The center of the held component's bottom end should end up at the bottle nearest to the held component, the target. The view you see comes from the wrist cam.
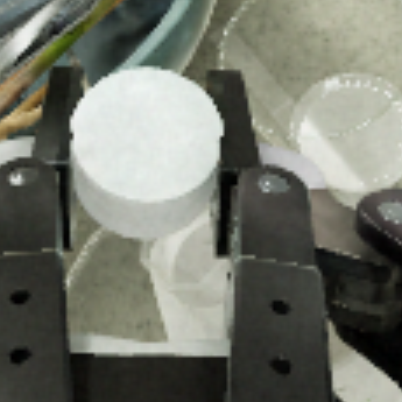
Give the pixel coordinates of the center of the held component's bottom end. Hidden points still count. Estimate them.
(144, 170)
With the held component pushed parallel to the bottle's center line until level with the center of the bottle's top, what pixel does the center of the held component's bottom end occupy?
(207, 226)
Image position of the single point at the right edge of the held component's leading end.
(216, 171)
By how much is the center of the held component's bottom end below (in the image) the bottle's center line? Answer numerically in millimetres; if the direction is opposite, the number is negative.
-2.8
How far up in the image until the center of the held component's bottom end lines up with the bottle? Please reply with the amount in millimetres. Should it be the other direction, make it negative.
-2.8
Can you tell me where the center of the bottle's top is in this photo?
(184, 240)
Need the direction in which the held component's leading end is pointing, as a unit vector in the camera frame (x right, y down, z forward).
[0.00, 0.61, 0.79]
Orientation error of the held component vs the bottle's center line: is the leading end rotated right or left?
Left
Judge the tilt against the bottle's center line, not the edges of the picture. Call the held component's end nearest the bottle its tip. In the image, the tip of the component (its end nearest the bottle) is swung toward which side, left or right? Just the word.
left
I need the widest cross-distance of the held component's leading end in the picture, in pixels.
144 px
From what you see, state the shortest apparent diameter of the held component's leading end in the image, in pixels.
130 px
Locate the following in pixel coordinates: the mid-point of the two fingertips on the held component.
(144, 105)
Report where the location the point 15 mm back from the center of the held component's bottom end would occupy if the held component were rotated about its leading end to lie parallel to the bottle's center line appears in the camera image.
(112, 141)
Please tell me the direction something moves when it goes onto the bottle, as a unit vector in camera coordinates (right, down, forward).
[0.44, 0.51, 0.74]
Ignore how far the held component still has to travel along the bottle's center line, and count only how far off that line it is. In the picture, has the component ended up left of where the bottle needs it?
No
